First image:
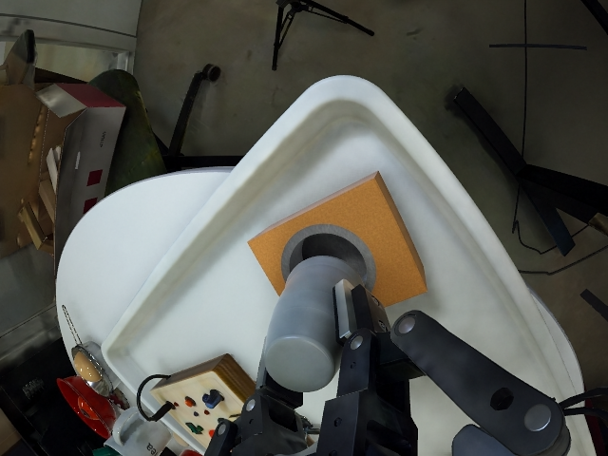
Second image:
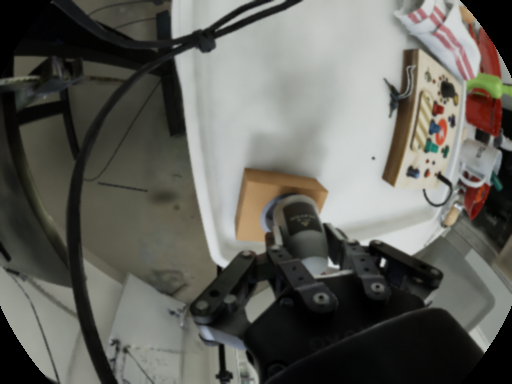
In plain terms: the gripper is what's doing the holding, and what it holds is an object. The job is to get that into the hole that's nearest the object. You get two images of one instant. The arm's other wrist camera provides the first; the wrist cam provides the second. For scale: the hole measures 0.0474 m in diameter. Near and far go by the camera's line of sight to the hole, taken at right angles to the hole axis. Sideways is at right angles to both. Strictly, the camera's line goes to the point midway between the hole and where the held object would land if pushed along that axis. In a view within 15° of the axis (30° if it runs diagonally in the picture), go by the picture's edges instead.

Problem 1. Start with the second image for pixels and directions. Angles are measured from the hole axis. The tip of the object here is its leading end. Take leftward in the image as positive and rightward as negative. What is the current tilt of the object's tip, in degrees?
-7°
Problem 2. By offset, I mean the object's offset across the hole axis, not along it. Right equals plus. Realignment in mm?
-9 mm
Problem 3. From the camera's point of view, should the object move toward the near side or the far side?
Toward the far side.
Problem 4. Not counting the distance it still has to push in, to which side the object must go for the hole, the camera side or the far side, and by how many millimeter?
To the far side, 5 mm.
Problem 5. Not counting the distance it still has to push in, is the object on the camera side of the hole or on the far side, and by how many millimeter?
On the camera side, 5 mm.
